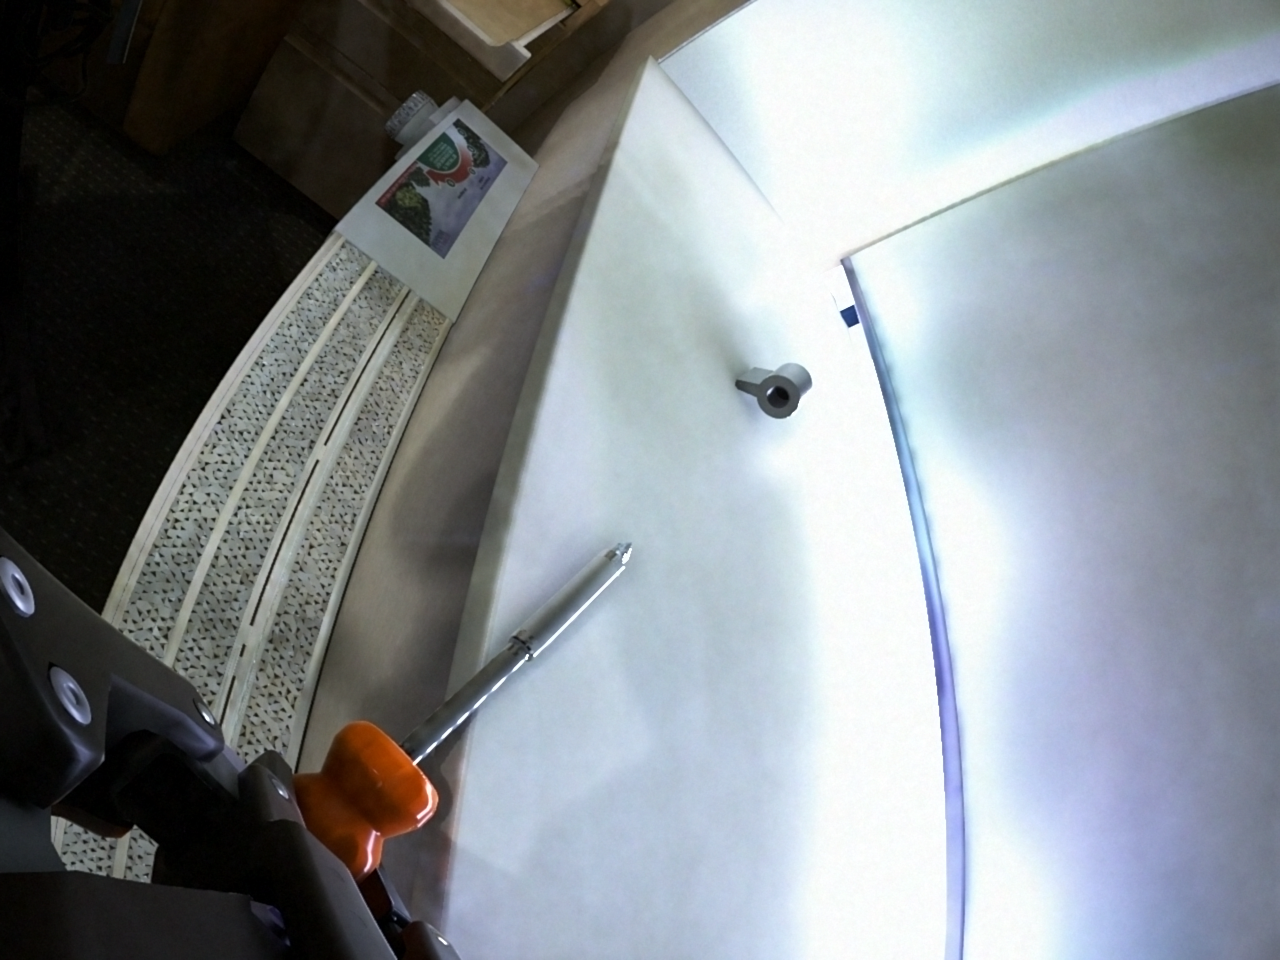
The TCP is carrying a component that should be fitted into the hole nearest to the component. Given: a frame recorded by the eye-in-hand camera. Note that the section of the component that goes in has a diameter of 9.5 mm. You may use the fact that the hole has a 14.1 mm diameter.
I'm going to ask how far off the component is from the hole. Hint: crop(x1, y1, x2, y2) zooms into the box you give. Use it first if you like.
crop(520, 360, 830, 670)
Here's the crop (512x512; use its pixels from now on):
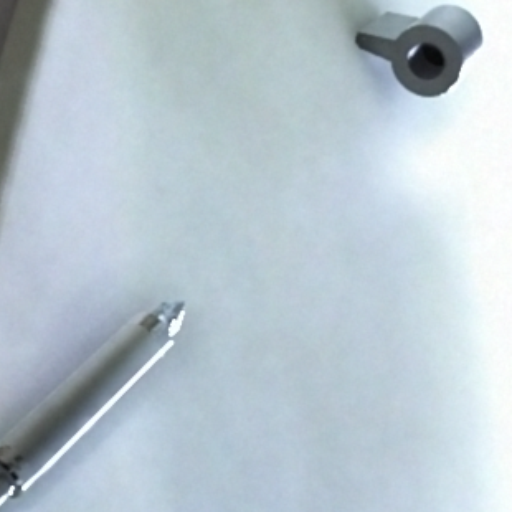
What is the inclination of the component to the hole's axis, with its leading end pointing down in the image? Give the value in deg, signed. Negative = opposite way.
-5
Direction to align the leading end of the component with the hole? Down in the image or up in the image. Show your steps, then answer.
Leading end at (183, 302), hole at (426, 61)
Gap along the axis ≈ 181.5 mm
Pushed straight in, it lands at (413, 75)
Its miss has a component of 15.5 px down in the image
Scale that way ≈ 2.6 px/mm
Offset = 15.5 / 2.6 = 6.0 mm
Answer: Up
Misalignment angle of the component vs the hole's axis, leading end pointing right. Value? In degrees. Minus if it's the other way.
4
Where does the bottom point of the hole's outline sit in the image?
(424, 79)
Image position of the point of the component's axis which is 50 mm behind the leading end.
(29, 451)
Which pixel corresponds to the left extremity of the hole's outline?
(407, 58)
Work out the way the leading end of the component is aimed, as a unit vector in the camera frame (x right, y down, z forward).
[0.51, -0.44, 0.74]
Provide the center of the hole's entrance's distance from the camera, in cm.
34.7 cm
